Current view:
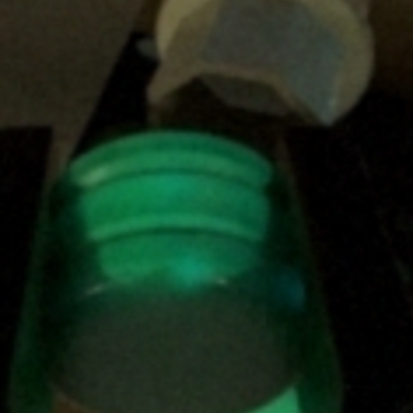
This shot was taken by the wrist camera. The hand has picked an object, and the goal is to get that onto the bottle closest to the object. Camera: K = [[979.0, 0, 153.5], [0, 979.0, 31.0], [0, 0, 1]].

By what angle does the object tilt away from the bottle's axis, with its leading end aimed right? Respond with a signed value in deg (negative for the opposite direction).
-16

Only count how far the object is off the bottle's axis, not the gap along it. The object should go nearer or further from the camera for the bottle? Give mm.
Nearer, 3.2 mm.

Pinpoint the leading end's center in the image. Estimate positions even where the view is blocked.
[169, 216]

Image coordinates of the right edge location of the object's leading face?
[291, 232]

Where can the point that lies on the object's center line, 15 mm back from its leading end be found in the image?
[170, 345]

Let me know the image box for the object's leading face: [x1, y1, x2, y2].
[44, 127, 296, 291]

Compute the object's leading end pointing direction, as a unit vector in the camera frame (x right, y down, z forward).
[0.01, -0.64, 0.77]

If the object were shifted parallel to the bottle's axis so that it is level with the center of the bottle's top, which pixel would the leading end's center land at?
[196, 143]

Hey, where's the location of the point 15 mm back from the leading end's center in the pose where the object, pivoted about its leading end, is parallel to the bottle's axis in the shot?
[125, 337]
